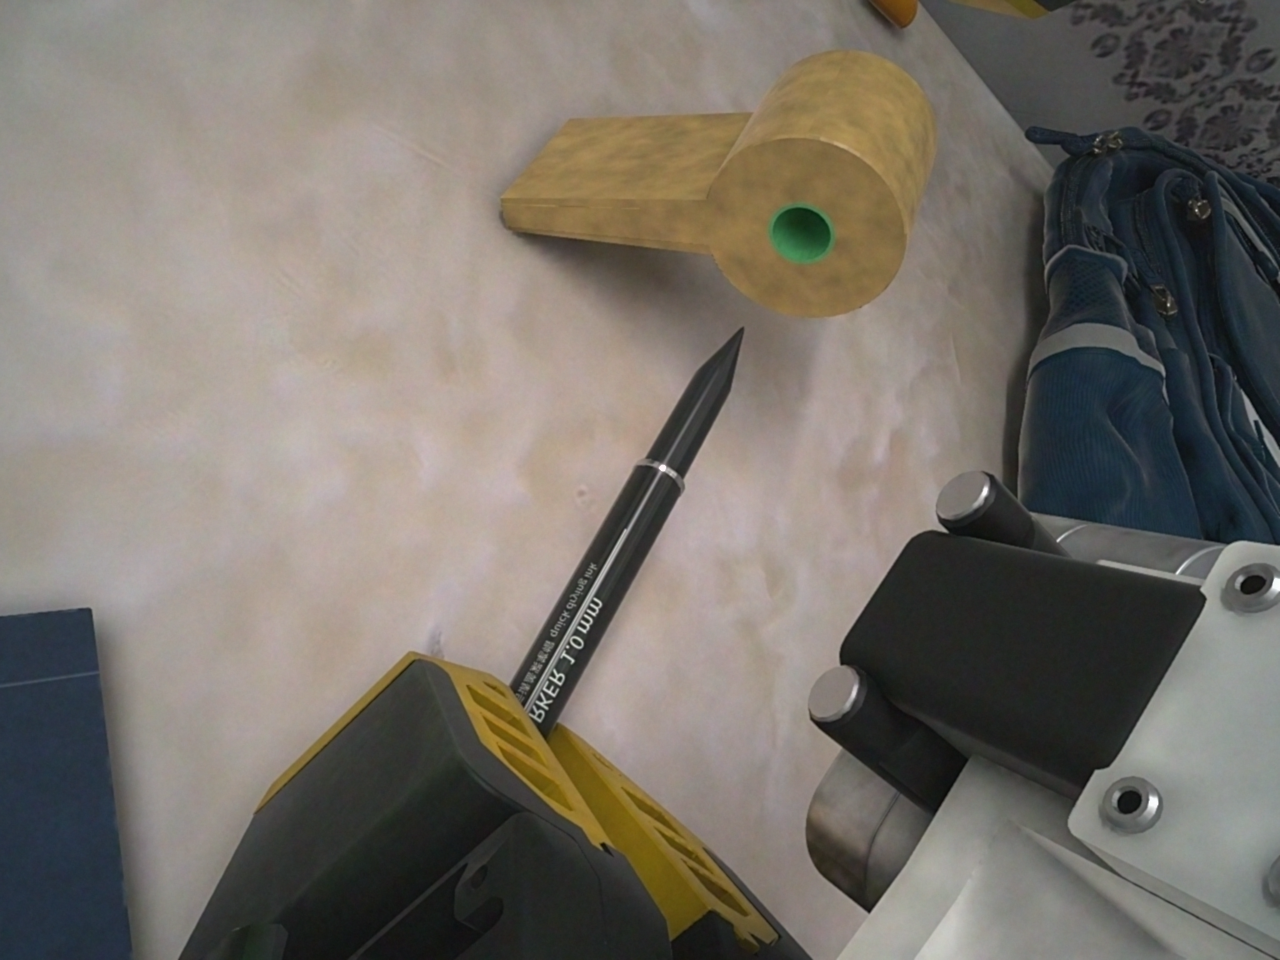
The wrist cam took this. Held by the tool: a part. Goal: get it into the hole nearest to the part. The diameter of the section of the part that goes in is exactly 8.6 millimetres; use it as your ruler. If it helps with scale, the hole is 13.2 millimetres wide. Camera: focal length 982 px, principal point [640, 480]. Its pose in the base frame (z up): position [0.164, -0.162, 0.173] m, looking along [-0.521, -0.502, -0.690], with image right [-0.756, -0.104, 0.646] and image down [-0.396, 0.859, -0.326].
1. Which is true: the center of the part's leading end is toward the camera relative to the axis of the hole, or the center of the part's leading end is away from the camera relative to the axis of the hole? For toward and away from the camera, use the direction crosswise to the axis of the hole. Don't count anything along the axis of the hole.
Away
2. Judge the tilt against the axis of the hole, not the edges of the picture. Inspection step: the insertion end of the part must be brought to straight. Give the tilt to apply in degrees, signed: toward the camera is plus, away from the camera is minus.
-15°
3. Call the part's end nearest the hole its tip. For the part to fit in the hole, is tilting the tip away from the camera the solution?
Yes
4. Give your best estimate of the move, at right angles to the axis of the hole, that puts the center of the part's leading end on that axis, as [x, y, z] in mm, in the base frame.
[1.1, -0.4, 8.1]
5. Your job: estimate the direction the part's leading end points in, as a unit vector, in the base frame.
[-0.25, -0.93, 0.26]
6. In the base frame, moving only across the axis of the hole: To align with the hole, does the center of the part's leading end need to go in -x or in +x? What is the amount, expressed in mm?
1.1 mm +x
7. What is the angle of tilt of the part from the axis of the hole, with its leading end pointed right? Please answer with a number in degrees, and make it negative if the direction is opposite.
3
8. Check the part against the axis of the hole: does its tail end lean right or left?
Left
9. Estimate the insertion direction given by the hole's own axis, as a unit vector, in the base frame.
[-0.33, -0.95, 0.00]
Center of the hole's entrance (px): [801, 234]
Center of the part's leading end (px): [743, 326]
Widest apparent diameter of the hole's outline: 59 px
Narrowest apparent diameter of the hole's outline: 51 px
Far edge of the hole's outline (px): [790, 256]
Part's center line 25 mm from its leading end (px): [693, 416]
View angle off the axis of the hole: 33 degrees
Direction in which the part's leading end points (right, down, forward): [0.45, -0.79, 0.42]
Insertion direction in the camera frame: [0.34, -0.68, 0.64]
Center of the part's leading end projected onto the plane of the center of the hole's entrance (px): [777, 255]
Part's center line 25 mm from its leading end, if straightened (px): [708, 401]
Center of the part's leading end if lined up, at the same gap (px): [768, 305]
